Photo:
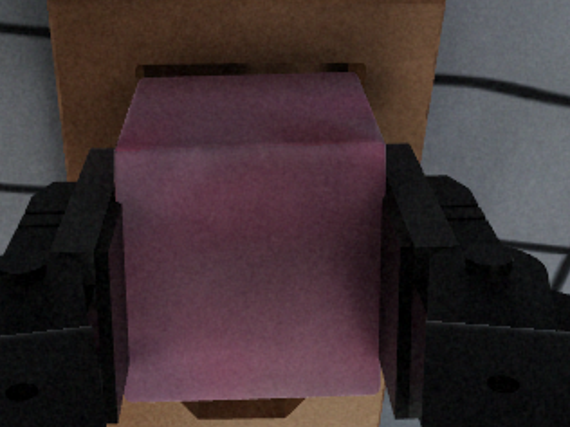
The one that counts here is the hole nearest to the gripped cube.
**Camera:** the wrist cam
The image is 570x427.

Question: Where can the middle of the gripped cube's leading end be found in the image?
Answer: (249, 182)
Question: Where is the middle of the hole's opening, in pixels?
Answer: (248, 155)
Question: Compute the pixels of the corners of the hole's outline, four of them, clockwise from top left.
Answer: (133, 63), (367, 62), (348, 235), (143, 236)
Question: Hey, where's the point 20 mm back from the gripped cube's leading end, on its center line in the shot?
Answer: (252, 233)
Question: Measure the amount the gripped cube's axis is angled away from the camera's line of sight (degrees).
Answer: 21
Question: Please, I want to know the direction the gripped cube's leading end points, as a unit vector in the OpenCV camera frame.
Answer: [-0.01, -0.28, 0.96]
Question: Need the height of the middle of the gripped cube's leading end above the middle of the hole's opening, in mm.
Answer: 8.4
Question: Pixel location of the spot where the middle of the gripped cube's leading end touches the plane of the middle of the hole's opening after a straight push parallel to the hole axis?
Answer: (248, 147)
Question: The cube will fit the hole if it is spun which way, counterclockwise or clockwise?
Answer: clockwise
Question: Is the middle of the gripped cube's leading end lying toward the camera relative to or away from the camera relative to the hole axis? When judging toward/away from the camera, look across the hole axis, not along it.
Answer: toward
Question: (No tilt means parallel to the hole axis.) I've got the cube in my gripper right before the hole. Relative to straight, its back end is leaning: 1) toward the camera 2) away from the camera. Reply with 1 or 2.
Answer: 1
